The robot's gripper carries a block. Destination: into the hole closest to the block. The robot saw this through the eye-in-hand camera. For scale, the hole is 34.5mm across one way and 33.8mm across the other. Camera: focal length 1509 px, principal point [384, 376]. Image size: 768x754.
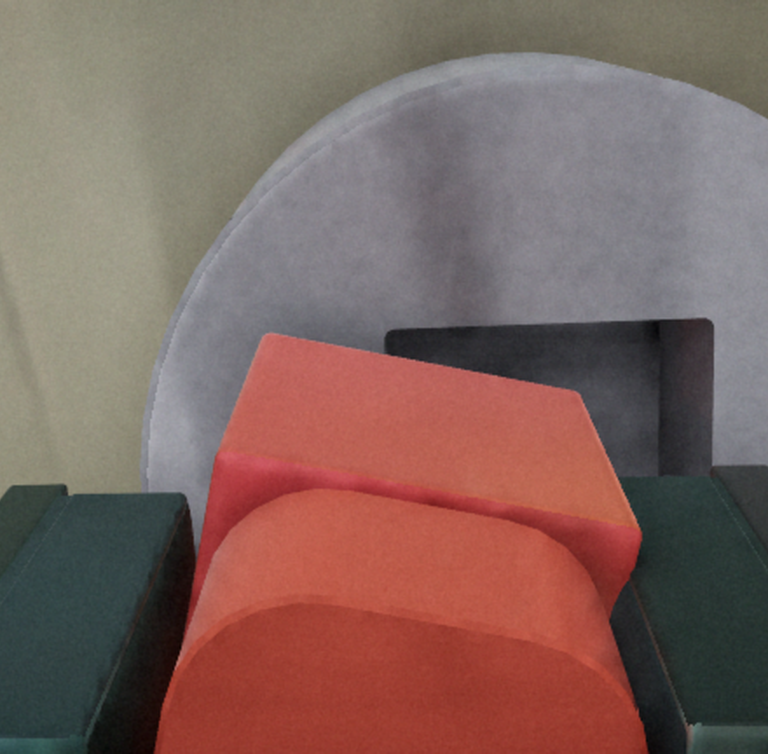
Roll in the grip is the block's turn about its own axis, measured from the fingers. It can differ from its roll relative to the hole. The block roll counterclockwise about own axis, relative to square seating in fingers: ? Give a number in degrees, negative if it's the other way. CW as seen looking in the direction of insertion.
-12.2
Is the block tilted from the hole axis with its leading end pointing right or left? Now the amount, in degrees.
right, 0.5°
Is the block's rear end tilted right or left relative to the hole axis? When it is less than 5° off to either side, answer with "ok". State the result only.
ok
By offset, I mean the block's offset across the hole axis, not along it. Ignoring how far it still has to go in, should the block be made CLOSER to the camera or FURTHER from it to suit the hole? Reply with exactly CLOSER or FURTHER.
FURTHER
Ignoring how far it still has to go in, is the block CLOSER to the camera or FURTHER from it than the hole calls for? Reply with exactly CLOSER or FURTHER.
CLOSER
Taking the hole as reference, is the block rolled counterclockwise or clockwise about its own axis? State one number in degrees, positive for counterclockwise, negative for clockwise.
-13.1
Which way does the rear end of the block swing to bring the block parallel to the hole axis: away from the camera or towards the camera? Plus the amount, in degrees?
towards, 0.1°
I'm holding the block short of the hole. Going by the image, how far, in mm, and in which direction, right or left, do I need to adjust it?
16.4 mm, right
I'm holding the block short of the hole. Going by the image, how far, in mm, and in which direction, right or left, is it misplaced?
16.4 mm, left
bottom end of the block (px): [391, 516]
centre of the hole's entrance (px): [550, 484]
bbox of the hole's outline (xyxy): [383, 317, 714, 642]
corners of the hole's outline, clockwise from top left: [383, 329], [714, 317], [709, 632], [395, 642]
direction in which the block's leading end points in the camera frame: [0.01, -0.24, 0.97]
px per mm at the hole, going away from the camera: 9.1
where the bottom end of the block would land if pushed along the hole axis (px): [390, 482]
